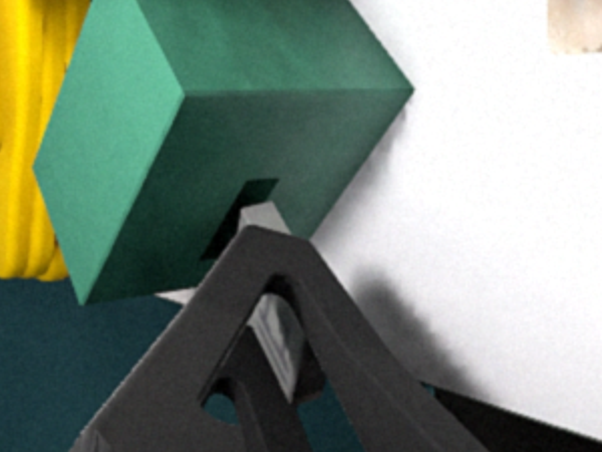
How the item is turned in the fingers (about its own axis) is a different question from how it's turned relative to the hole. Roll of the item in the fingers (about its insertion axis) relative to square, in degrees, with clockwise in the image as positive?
-16°

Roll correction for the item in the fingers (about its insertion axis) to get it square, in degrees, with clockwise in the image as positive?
16°

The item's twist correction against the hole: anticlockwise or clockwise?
The twist correction is clockwise.

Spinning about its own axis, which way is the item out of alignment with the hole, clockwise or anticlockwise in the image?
It's out anticlockwise.

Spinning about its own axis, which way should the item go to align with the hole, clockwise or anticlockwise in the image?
It should go clockwise.

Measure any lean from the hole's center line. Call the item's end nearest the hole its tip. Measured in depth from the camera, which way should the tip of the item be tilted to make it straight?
Toward the camera

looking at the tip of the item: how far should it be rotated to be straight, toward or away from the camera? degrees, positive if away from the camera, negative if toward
-6°

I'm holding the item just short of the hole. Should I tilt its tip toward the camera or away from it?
Toward the camera.

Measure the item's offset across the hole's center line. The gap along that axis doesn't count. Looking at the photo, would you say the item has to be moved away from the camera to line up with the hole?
No

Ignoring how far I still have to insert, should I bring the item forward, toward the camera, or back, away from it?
I should bring it forward.
